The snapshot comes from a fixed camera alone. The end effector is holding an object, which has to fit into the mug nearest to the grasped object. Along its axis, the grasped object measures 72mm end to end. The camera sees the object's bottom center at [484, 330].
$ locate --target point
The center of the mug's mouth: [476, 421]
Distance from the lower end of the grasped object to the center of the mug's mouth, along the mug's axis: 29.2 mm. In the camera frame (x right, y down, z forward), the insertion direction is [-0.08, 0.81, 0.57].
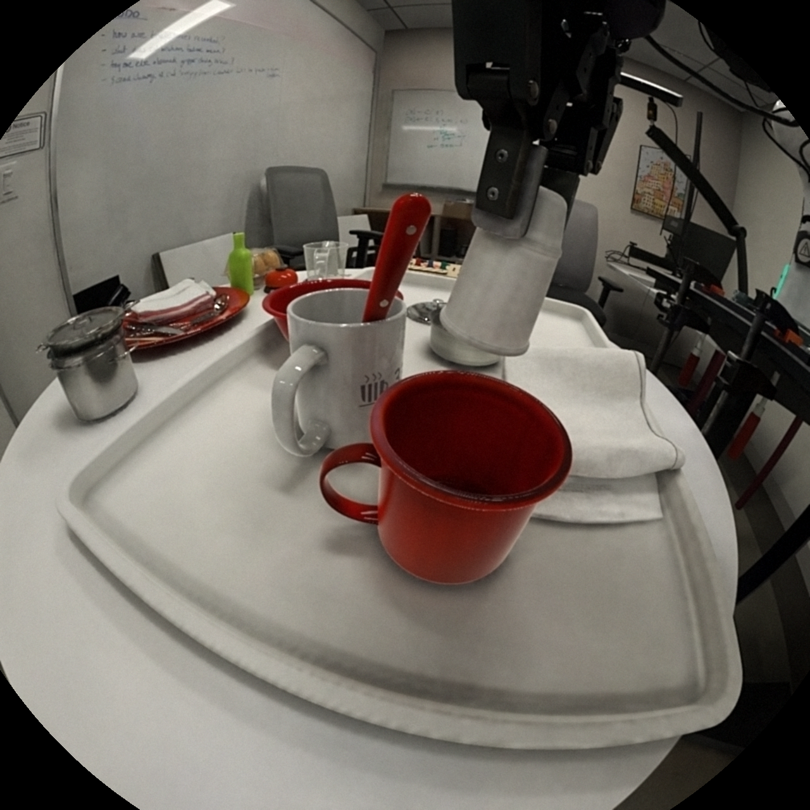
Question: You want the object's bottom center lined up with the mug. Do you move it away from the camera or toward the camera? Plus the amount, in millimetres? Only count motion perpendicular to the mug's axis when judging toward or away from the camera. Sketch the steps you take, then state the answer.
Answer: Bottom at [484, 330], mug at [476, 421]
Gap along the axis ≈ 29.2 mm
Pushed straight in, it lands at [473, 381]
Its miss has a component of 37.4 px away from the camera
Scale that way ≈ 1.11 px/mm
Offset = 37.4 / 1.11 = 33.7 mm
Final answer: toward, 33.7 mm

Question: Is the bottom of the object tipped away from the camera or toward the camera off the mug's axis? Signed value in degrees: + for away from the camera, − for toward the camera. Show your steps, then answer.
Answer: If it were straight, the object would be seen about 70° from end-on
It's seen about 68° from end-on
Its upper end leans 70 - 68 = 2° toward the camera, so its bottom points away from the camera
Final answer: 2

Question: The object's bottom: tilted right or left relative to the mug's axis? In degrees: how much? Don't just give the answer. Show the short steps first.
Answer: Bottom at [484, 330]
30 mm back along its center line: [506, 273]
If it were straight, that would be at [495, 270]
The difference has a component of 11.3 px right
At about 2.23 px/mm, that's 11.3 / 2.23 = 5.1 mm
Its upper end leans asin(5.1 / 30) = 10° that way, so its bottom points left
Final answer: left, 10 degrees

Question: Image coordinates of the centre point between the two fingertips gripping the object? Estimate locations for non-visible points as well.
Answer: [517, 237]

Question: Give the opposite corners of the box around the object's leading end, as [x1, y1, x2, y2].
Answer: [439, 308, 527, 357]

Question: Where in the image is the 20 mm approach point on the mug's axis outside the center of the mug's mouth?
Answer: [486, 382]

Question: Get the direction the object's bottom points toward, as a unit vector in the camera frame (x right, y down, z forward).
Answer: [-0.22, 0.74, 0.63]

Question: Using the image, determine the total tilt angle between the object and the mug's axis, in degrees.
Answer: 10 degrees
